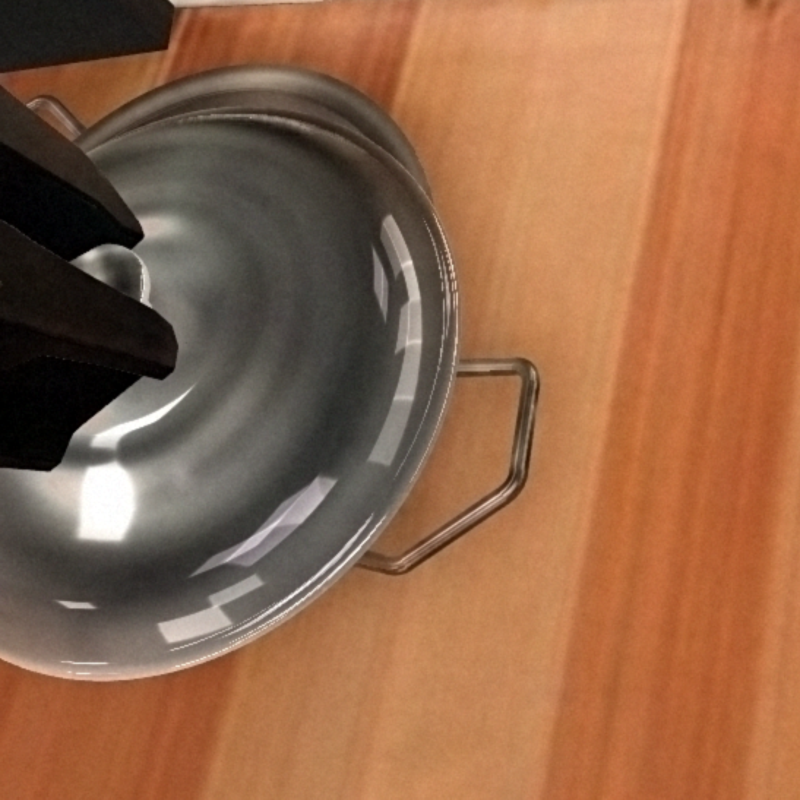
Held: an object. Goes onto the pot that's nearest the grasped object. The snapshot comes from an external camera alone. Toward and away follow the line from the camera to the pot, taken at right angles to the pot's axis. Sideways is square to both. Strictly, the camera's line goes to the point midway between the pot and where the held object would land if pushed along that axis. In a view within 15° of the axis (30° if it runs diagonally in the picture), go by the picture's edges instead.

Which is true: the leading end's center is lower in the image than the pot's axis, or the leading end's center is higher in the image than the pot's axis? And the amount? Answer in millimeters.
8.2 mm lower

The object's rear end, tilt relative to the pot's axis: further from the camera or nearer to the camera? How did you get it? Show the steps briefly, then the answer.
If it were straight, the object would be seen about 42° from end-on
It's seen about 39° from end-on
Its rear end leans 42 - 39 = 3° nearer to the camera, so its leading end points further from the camera
Answer: Nearer

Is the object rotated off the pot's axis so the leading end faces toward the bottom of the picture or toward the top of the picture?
Down

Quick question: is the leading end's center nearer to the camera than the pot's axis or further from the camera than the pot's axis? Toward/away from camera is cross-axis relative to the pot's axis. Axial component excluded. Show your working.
Leading end at (169, 362), pot at (176, 304)
Gap along the axis ≈ 12.8 mm
Pushed straight on, it lands at (217, 390)
Its miss has a component of 82.2 px nearer to the camera
Scale that way ≈ 4.7 px/mm
Offset = 82.2 / 4.7 = 17.5 mm
Answer: Nearer
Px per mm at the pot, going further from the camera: 4.5
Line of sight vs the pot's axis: 43°
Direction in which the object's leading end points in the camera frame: [0.23, 0.48, 0.84]
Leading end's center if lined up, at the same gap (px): (129, 273)
